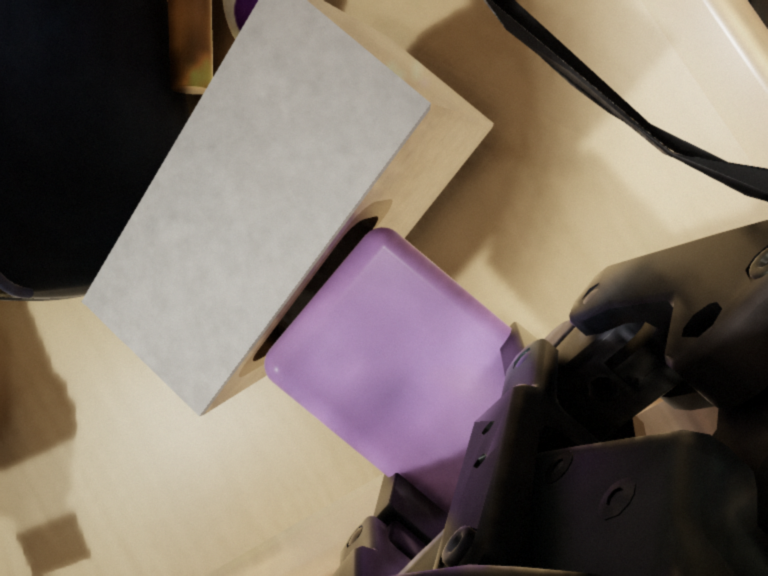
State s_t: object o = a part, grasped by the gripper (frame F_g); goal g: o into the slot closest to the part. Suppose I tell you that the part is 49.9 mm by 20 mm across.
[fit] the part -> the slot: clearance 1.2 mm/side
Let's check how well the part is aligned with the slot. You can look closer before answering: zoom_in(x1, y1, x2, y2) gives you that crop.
zoom_in(100, 120, 540, 560)
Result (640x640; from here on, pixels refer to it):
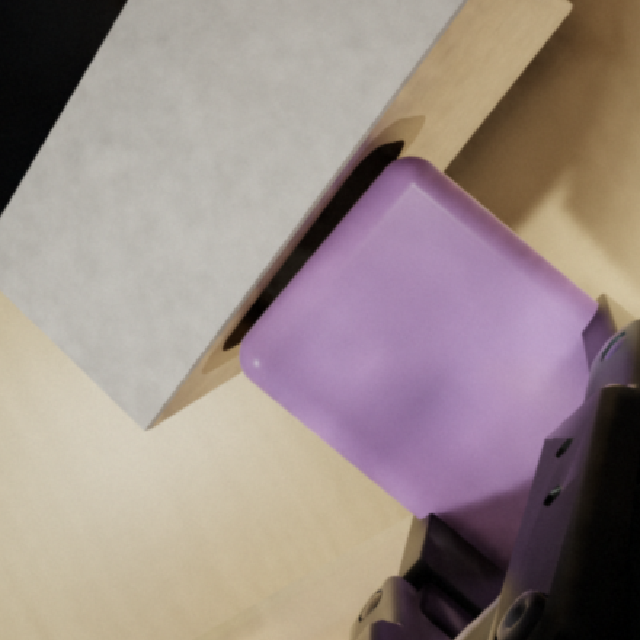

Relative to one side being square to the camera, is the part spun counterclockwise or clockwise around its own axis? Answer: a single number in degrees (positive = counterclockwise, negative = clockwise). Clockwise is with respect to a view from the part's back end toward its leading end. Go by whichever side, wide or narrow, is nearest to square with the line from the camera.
2

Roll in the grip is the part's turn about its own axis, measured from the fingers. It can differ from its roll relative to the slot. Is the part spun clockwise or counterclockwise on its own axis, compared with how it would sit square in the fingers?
Clockwise

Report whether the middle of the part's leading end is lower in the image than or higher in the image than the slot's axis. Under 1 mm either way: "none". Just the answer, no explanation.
none

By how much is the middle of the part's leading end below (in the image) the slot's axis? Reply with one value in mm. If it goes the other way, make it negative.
-0.2

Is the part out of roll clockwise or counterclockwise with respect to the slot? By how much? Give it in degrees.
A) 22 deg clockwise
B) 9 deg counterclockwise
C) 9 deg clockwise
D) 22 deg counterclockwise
A

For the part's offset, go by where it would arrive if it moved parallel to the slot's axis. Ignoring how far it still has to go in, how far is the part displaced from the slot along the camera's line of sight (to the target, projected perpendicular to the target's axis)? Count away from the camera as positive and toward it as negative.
-9.1 mm

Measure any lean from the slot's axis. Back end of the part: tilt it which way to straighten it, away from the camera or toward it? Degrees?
Toward the camera, 10°

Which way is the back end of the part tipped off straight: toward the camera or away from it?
The back end is tipped away from the camera.

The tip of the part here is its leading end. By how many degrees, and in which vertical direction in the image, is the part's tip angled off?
3° down

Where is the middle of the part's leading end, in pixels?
(317, 250)

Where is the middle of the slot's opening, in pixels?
(313, 247)

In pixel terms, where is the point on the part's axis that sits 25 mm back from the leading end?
(423, 338)

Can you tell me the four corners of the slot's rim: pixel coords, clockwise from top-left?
(370, 147), (413, 137), (267, 327), (211, 359)

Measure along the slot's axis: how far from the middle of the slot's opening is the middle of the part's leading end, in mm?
2.8 mm

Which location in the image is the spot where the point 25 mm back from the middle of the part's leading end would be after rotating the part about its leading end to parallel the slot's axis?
(420, 343)

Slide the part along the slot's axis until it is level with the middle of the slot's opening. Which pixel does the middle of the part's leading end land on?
(306, 239)
